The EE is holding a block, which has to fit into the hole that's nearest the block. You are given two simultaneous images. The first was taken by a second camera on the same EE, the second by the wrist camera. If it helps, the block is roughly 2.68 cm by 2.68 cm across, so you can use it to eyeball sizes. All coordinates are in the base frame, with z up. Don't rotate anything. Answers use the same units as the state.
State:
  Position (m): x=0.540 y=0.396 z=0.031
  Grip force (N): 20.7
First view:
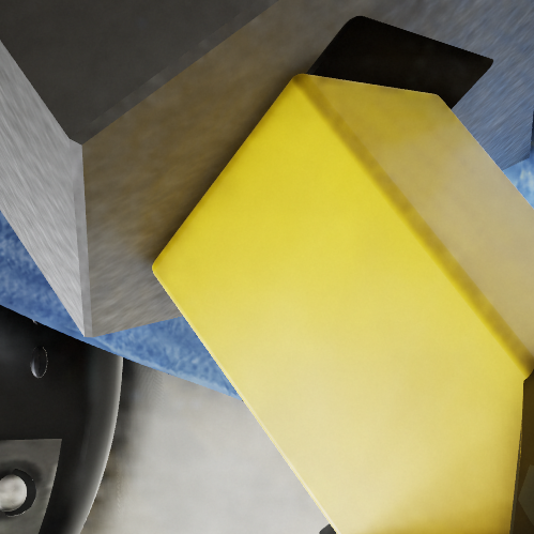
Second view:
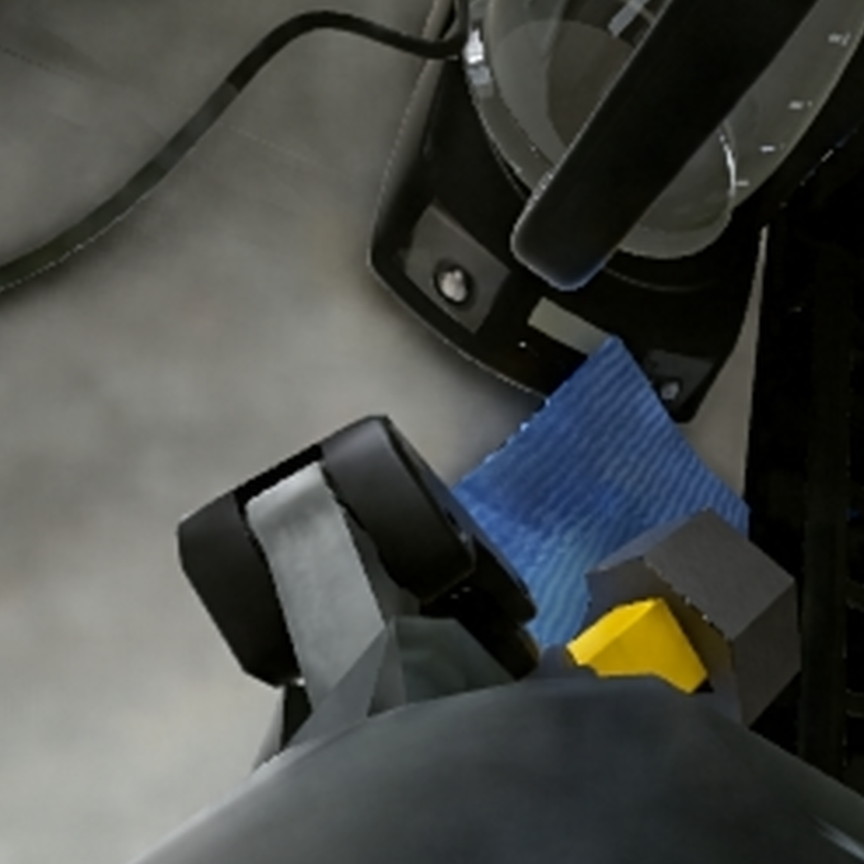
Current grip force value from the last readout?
20.7 N
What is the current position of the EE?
x=0.540 y=0.396 z=0.031
